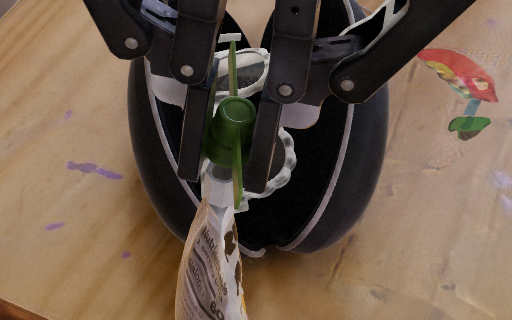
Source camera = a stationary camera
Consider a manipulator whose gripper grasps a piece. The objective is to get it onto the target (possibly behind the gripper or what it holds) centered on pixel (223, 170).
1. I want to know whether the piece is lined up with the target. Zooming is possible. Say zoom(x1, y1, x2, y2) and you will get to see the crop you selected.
zoom(150, 100, 270, 220)
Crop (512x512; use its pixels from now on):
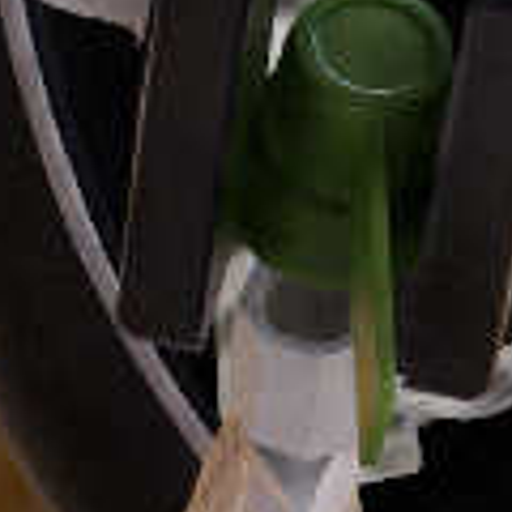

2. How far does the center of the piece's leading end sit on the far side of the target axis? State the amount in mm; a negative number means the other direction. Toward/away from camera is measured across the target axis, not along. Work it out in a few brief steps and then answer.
Leading end at (333, 202), target at (314, 299)
Gap along the axis ≈ 10.8 mm
Pushed straight on, it lands at (322, 296)
Its miss has a component of 3.4 px farther from the camera
Scale that way ≈ 8.91 px/mm
Offset = 3.4 / 8.91 = 0.4 mm
=> 0.4

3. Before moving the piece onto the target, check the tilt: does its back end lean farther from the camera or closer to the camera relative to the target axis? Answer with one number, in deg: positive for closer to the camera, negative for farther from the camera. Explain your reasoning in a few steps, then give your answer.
If it were straight, the piece would be seen about 45° from end-on
It's seen about 38° from end-on
Its back end leans 45 - 38 = 7° closer to the camera, so its leading end points farther from the camera
=> 7

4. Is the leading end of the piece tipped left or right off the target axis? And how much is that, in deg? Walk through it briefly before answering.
Leading end at (333, 202)
20 mm back along its center line: (376, 45)
If it were straight, that would be at (353, 18)
The difference has a component of 25.5 px right
At about 13.11 px/mm, that's 25.5 / 13.11 = 1.9 mm
Its back end leans asin(1.9 / 20) = 5° that way, so its leading end points left
=> 5 degrees left

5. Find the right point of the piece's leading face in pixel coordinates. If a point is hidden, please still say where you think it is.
(446, 221)

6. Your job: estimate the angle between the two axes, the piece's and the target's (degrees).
9
